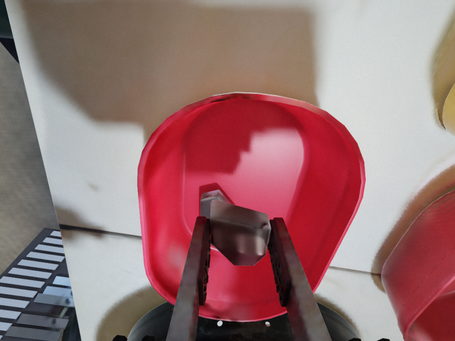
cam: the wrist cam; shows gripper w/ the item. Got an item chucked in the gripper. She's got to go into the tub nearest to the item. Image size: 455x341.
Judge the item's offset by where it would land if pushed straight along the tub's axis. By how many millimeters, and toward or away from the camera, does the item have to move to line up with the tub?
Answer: 22.9 mm away from the camera.
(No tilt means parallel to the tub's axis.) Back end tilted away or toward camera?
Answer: away
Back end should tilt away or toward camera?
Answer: toward
